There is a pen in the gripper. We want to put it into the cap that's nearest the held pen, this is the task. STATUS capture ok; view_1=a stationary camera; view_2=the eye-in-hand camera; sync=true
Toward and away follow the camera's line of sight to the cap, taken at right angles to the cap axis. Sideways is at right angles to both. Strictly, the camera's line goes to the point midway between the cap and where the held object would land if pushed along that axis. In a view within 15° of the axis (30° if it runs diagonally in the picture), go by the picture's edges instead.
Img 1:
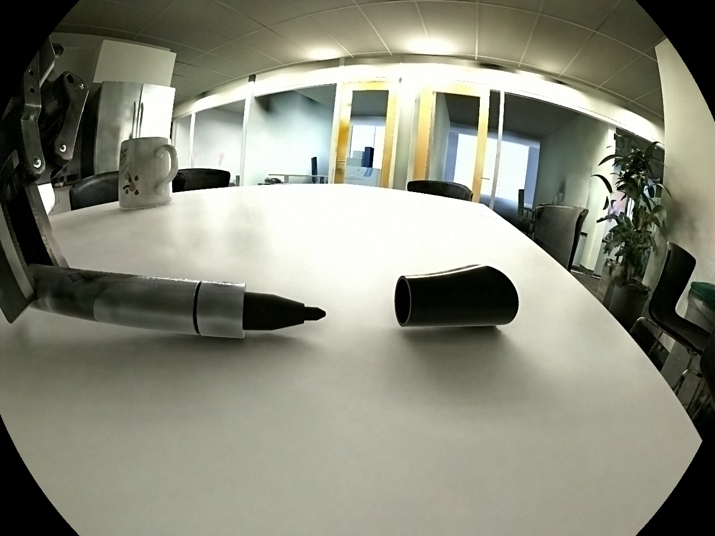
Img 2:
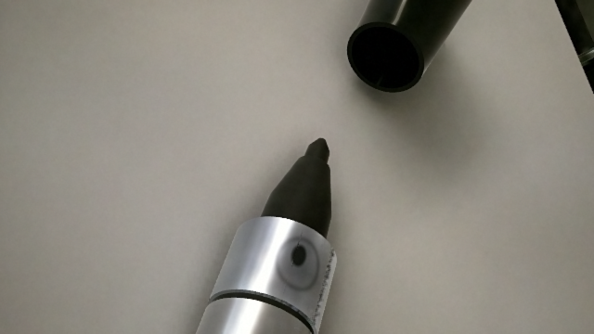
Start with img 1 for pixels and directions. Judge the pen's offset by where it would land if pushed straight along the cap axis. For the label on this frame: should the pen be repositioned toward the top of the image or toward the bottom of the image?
Top
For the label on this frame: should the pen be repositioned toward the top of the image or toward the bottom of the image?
Top
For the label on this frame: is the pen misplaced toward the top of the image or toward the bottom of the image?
Bottom
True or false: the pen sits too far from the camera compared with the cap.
True
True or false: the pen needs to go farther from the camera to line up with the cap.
False
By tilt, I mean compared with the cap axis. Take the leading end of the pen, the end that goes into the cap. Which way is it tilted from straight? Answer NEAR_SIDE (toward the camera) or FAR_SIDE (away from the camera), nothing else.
FAR_SIDE
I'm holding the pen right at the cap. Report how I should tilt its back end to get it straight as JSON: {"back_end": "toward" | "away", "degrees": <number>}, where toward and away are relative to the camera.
{"back_end": "away", "degrees": 11}
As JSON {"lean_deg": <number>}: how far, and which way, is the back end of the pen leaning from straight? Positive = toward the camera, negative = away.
{"lean_deg": 11}
